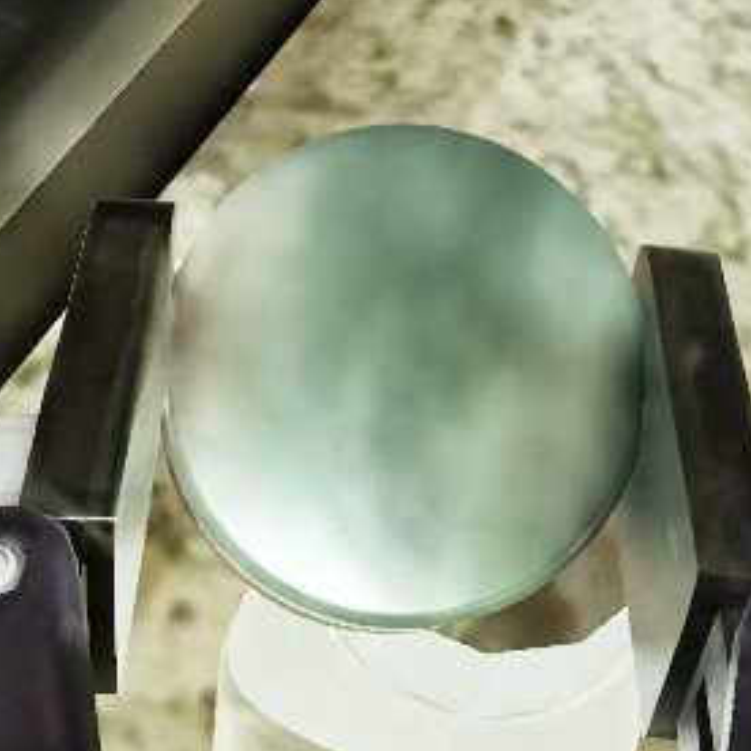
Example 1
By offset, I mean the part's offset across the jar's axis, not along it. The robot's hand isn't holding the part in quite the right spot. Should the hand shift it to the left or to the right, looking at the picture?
It should shift it to the right.
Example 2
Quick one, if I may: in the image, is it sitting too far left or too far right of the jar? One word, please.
left
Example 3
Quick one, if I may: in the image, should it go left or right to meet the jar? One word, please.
right
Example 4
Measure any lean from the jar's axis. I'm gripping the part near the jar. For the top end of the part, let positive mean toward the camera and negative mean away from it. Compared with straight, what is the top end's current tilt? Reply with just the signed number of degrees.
24
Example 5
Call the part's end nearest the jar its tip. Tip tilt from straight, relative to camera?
24° away from the camera.
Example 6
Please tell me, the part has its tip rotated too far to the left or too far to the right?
Too far to the left.
